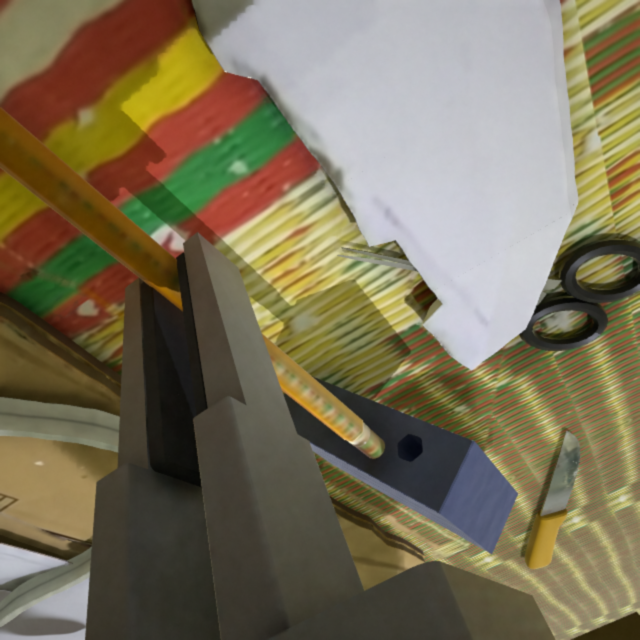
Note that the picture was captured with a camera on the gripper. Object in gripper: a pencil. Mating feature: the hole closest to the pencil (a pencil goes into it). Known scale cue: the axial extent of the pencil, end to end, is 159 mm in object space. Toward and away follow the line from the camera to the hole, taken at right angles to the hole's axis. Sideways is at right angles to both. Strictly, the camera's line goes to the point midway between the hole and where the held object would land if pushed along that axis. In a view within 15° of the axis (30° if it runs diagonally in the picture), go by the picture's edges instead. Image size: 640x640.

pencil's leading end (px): (377, 449)
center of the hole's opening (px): (409, 447)
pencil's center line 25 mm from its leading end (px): (331, 412)
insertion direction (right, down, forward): [0.52, 0.54, 0.66]
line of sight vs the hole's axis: 32°
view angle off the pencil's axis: 40°
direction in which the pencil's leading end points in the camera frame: [0.58, 0.57, 0.58]
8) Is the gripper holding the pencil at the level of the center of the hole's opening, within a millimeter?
no
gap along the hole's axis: 3.5 mm
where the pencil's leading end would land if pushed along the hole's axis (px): (381, 453)
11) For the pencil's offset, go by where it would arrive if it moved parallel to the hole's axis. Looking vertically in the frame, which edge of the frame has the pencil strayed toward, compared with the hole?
The bottom edge
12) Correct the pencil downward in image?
No
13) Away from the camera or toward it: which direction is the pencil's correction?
Toward the camera.
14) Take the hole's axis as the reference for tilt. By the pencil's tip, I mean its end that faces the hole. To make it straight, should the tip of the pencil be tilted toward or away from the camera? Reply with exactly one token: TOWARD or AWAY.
AWAY
